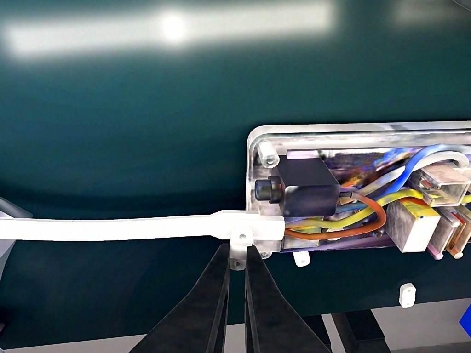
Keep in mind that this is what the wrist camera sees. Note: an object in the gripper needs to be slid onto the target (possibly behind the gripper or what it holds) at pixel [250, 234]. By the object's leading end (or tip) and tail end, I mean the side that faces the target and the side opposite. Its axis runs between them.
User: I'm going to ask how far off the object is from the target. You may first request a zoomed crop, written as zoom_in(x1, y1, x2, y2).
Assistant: zoom_in(130, 140, 310, 320)
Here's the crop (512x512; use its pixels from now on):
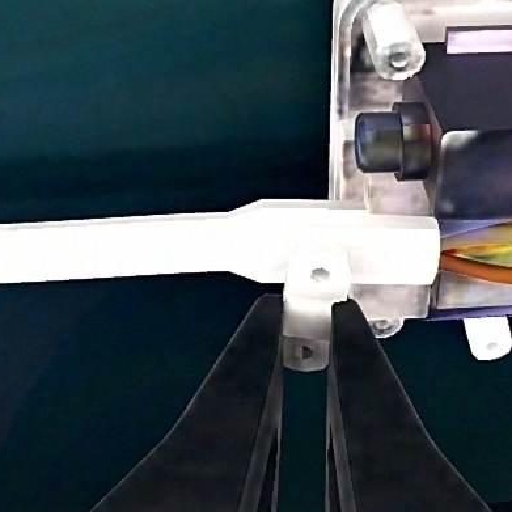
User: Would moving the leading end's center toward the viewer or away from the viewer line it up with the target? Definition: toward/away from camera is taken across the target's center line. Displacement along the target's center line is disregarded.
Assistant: away
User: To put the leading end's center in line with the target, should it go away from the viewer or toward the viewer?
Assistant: away
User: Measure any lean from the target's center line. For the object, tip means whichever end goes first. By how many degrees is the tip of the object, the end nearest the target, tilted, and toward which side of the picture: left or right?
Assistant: 6° to the right
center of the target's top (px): (342, 269)
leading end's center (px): (312, 298)
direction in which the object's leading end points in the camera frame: [0.04, -0.52, 0.85]
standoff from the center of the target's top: 7 mm
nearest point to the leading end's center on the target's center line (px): (348, 307)
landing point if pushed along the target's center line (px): (307, 260)
